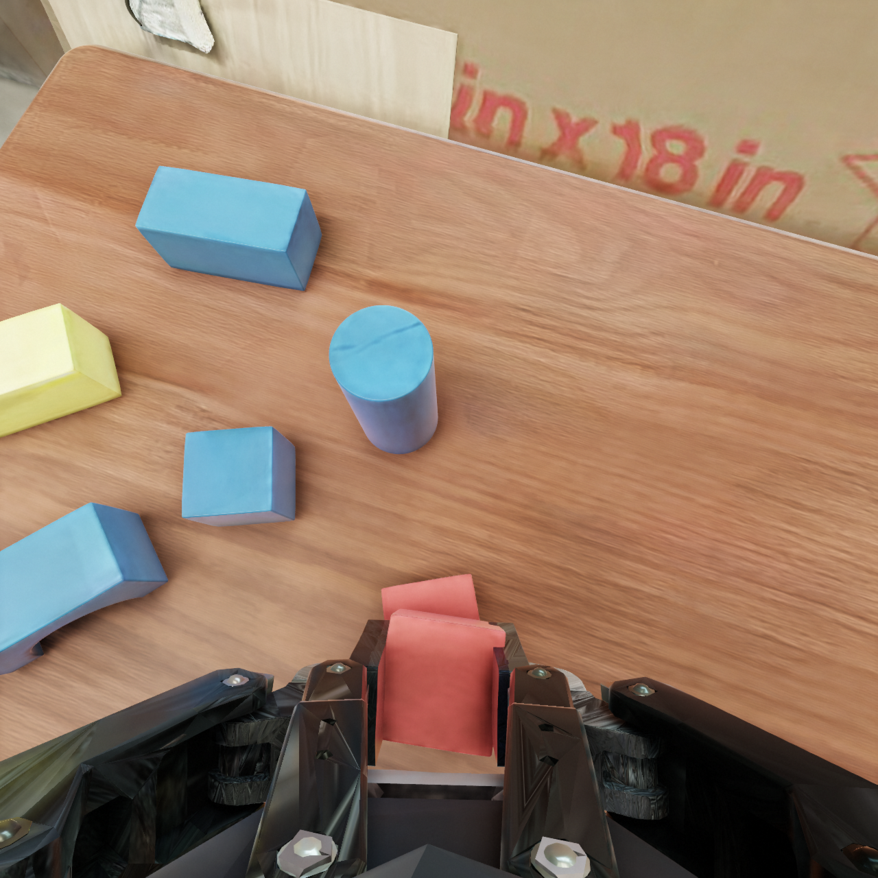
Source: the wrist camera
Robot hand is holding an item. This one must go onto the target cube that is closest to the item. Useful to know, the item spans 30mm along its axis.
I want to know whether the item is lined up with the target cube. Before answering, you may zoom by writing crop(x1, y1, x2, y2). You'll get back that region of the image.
crop(250, 508, 620, 878)
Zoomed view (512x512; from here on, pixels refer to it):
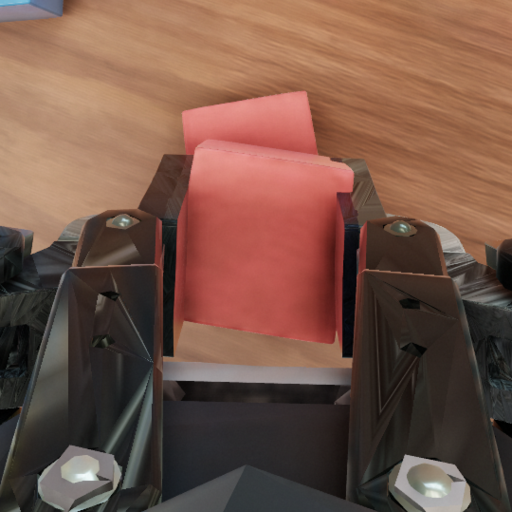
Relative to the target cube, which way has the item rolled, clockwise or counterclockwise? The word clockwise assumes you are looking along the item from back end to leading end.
Clockwise
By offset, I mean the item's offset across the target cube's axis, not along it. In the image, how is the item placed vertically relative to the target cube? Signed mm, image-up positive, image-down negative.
-9.6 mm
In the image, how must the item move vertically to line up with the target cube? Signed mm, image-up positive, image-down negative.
+9.6 mm
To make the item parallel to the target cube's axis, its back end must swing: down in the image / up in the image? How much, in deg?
2° up
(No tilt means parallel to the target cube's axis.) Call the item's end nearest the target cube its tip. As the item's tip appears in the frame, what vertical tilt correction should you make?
Tip tilted down
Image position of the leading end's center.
(263, 217)
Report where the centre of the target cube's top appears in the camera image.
(253, 169)
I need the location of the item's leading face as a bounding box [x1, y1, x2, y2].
[184, 137, 339, 301]
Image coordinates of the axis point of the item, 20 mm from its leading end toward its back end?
(262, 235)
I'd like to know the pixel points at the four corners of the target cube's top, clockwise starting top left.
(179, 110), (307, 89), (331, 231), (197, 254)
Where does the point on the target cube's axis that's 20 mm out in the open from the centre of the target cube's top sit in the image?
(251, 177)
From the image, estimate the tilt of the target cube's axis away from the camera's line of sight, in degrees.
4
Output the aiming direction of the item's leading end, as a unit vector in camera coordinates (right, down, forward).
[0.01, 0.24, 0.97]
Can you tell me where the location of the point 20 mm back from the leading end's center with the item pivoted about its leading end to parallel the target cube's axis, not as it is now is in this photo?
(261, 232)
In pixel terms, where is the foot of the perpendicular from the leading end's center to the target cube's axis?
(253, 169)
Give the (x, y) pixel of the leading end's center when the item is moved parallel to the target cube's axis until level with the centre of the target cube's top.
(263, 217)
